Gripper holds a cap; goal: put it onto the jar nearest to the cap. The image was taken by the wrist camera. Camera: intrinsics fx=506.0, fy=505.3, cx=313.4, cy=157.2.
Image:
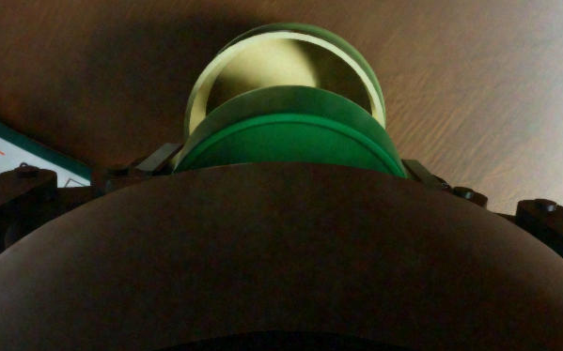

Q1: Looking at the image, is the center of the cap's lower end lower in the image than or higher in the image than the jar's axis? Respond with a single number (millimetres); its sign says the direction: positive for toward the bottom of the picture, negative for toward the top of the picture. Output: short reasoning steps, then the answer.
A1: Leading end at (290, 196), jar at (284, 135)
Gap along the axis ≈ 7.6 mm
Pushed straight on, it lands at (292, 188)
Its miss has a component of 53.3 px toward the bottom of the picture
Scale that way ≈ 3.13 px/mm
Offset = 53.3 / 3.13 = 17.0 mm
So: +17.0
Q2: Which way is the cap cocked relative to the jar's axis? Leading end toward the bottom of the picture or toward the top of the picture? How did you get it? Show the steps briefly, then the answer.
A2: Leading end at (290, 196)
10 mm back along its center line: (290, 212)
If it were straight, that would be at (288, 207)
The difference has a component of 5.4 px toward the bottom of the picture
At about 3.38 px/mm, that's 5.4 / 3.38 = 1.6 mm
Its back end leans asin(1.6 / 10) = 9° that way, so its leading end points toward the top of the picture
So: up
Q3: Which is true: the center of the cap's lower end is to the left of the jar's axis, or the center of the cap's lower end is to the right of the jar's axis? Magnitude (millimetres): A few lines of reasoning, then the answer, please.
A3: Leading end at (290, 196), jar at (284, 135)
Gap along the axis ≈ 7.6 mm
Pushed straight on, it lands at (292, 188)
Its miss has a component of 7.4 px to the right
Scale that way ≈ 3.23 px/mm
Offset = 7.4 / 3.23 = 2.3 mm
So: right, 2.3 mm
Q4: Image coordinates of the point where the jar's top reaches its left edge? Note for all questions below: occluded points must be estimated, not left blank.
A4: (182, 135)
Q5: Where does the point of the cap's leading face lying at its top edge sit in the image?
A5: (289, 84)
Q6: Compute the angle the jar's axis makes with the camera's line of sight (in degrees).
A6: 12°
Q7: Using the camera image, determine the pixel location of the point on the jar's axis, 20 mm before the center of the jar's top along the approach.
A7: (278, 150)
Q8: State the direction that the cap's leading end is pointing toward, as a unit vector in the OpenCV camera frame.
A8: [-0.03, -0.39, 0.92]
